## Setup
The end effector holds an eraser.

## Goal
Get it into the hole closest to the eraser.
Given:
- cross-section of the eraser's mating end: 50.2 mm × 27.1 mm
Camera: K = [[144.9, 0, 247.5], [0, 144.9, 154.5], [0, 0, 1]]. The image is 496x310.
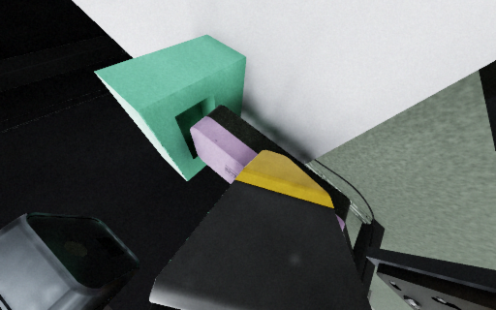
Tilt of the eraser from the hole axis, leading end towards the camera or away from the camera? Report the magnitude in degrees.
6 deg towards

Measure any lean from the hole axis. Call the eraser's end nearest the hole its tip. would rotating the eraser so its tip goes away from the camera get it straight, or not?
yes

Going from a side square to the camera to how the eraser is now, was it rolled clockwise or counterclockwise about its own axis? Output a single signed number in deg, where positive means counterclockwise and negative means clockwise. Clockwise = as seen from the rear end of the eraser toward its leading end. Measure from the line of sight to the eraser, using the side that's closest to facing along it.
-24

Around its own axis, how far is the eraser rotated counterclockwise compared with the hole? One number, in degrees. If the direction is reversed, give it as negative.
1

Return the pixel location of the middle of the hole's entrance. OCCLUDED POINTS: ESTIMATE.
(202, 131)

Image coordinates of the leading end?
(205, 131)

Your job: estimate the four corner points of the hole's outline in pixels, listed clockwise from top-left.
(174, 116), (213, 93), (218, 139), (193, 159)

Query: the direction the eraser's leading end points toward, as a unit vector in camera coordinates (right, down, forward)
[-0.78, -0.61, 0.14]

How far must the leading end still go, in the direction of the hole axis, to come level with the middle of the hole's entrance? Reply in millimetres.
2.4 mm

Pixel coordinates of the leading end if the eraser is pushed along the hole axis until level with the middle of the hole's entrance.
(203, 129)
